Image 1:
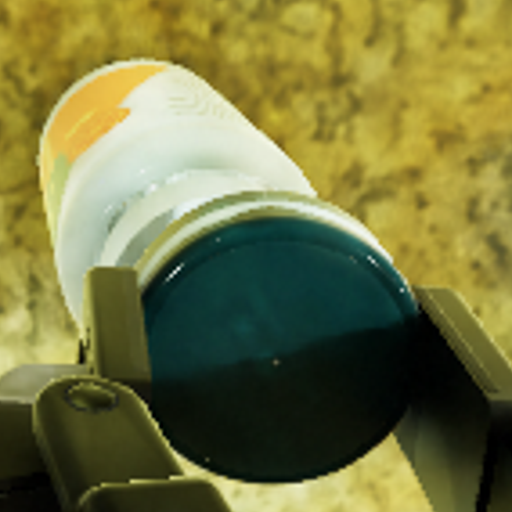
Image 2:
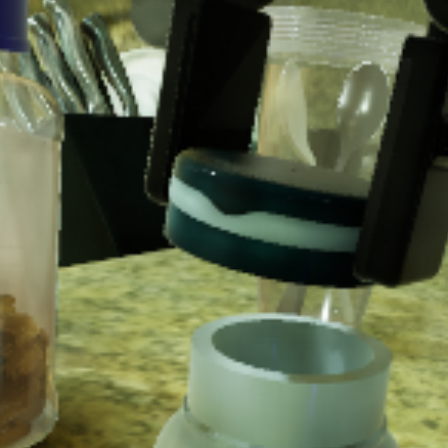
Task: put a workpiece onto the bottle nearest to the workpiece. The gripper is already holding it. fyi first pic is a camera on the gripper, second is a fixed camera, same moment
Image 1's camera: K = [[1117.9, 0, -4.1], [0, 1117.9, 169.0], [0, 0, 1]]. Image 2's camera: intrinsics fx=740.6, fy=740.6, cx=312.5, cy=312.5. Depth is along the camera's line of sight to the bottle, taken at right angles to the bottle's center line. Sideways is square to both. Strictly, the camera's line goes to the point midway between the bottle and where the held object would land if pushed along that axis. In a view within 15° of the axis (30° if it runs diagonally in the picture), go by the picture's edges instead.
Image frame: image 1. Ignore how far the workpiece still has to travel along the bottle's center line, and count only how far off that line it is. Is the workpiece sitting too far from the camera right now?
No
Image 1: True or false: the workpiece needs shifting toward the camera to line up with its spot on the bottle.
False
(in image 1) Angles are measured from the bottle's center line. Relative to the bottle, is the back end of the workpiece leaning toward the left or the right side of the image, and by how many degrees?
Toward the left side, 5 degrees
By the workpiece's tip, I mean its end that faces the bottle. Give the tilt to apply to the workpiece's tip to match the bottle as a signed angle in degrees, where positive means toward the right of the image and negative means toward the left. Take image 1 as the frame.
-5°
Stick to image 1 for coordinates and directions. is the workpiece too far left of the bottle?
no
